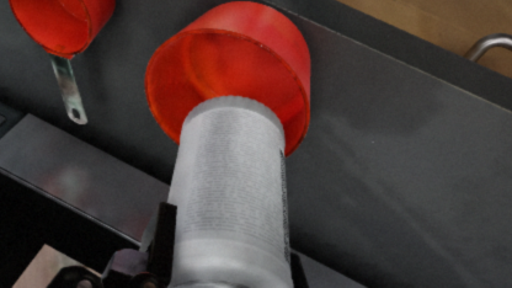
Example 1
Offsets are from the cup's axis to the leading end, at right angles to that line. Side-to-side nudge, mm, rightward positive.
-10.9 mm

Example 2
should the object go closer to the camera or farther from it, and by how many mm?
closer to the camera, 3.0 mm

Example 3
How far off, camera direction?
3.0 mm too far from the camera.

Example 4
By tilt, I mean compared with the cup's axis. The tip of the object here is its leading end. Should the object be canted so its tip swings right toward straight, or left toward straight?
Right

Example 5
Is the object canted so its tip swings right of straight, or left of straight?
Left
